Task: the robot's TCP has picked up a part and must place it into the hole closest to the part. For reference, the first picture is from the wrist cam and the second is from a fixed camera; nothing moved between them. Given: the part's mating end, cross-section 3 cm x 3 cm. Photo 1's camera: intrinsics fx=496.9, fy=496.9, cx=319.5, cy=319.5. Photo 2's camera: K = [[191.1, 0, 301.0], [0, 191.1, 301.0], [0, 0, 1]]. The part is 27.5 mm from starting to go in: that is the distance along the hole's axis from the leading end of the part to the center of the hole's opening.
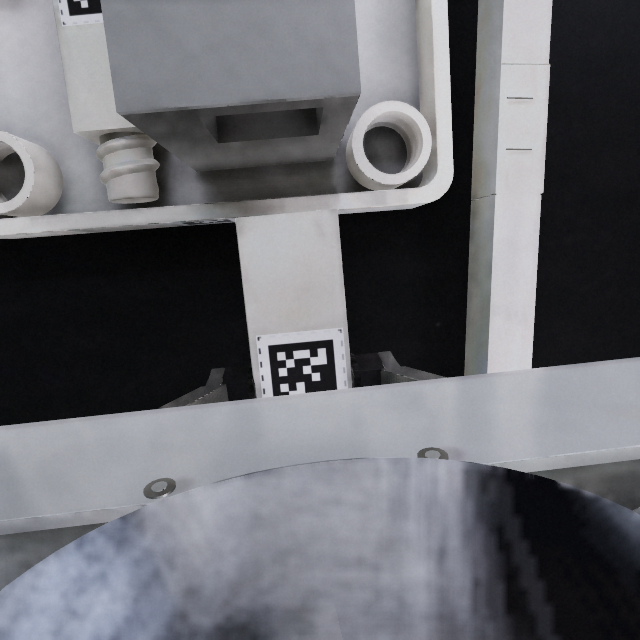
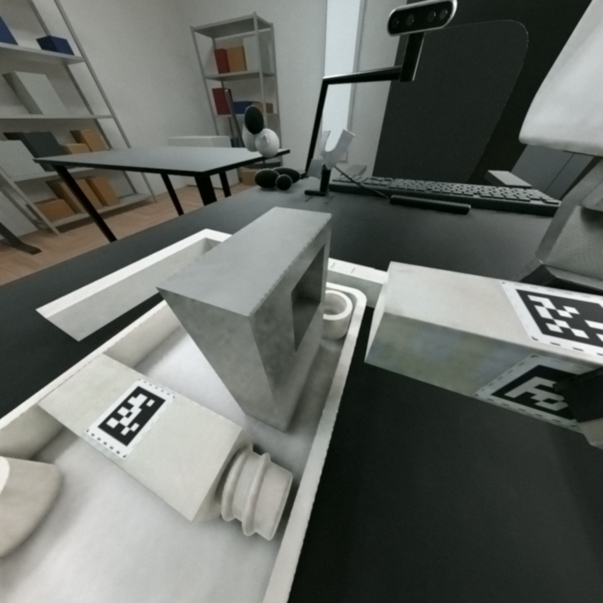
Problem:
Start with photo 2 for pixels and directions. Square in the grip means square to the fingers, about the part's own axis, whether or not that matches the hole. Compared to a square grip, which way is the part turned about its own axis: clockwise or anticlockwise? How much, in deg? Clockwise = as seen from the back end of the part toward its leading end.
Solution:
1° anticlockwise

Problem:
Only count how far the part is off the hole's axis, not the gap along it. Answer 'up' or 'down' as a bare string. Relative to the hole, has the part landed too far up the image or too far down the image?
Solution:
up

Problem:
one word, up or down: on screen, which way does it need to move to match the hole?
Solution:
down

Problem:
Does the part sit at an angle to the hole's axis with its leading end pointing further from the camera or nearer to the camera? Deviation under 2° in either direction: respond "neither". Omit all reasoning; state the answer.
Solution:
neither

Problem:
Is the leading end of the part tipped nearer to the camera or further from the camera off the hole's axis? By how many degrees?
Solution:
1° further

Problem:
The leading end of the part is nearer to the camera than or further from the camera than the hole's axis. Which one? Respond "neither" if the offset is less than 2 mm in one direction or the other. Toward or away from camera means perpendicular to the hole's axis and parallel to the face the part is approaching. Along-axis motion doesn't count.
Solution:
further

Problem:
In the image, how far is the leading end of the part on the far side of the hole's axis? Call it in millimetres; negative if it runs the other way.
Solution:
4.3

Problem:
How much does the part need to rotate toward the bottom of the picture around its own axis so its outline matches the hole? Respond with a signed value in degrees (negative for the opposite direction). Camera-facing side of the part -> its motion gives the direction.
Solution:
0

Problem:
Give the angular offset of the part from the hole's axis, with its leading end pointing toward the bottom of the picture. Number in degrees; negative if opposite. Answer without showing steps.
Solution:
1
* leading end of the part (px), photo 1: [287, 217]
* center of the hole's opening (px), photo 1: [265, 127]
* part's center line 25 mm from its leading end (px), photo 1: [295, 294]
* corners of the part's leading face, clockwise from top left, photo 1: [234, 217], [337, 208], [331, 216], [245, 224]
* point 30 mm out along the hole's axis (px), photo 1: [275, 225]
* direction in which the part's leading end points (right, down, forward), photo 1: [-0.09, -0.99, -0.13]
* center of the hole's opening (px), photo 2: [310, 298]
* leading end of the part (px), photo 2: [377, 312]
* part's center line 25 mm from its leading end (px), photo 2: [449, 329]
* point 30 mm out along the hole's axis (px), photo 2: [384, 317]
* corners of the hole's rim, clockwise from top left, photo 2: [325, 242], [320, 301], [295, 353], [290, 292]
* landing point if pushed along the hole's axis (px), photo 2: [313, 295]
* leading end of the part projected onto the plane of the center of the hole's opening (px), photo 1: [278, 127]
